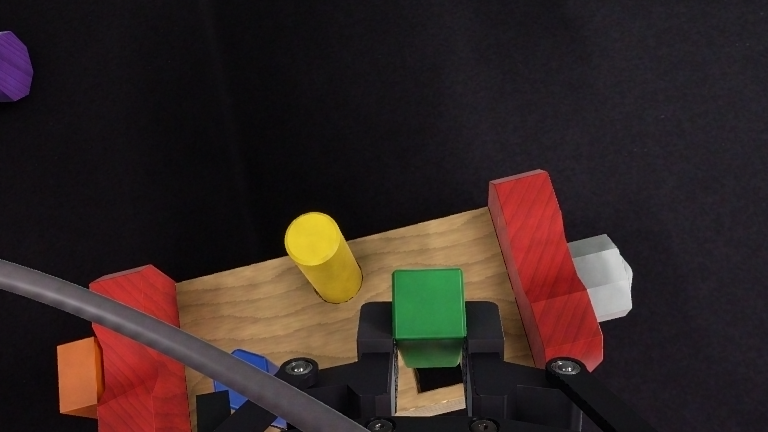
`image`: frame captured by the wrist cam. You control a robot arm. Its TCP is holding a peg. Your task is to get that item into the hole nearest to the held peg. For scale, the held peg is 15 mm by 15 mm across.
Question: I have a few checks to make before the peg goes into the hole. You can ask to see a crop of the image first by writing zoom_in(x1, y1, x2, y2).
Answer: zoom_in(350, 270, 510, 430)
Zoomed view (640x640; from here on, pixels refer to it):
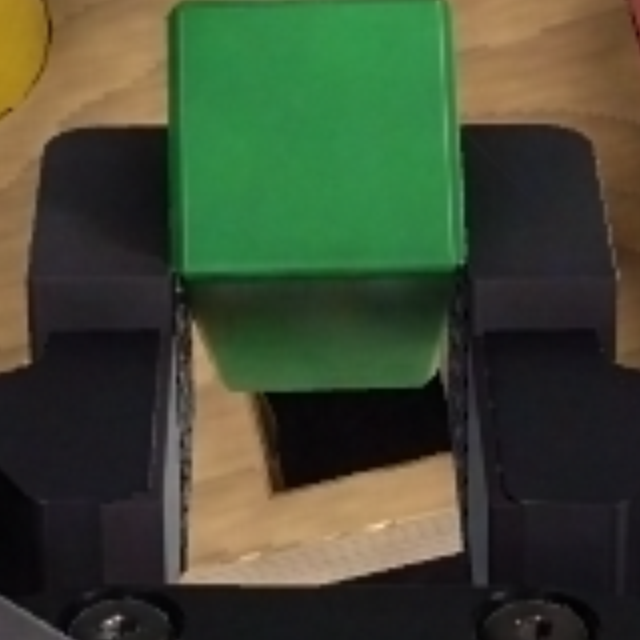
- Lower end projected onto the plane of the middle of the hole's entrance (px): [340, 344]
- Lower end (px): [322, 280]
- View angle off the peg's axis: 8°
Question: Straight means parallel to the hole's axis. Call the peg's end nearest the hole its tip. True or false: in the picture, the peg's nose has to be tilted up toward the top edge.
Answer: False
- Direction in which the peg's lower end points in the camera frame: [0.07, 0.31, 0.95]
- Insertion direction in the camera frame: [0.11, 0.35, 0.93]
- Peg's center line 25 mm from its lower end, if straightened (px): [300, 201]
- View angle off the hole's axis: 10°
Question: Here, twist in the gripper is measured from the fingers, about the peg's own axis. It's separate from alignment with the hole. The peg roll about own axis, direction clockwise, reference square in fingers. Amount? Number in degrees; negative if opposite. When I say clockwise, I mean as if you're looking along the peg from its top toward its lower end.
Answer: -1
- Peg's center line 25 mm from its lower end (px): [319, 222]
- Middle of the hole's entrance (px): [346, 370]
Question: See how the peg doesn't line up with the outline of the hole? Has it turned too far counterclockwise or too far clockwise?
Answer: clockwise
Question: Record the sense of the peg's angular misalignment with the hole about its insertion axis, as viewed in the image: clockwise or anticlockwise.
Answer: clockwise
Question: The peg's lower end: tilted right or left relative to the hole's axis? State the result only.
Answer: Left
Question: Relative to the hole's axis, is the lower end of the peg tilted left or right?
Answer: Left
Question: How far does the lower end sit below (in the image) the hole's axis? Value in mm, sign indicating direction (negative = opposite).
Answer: -2.0
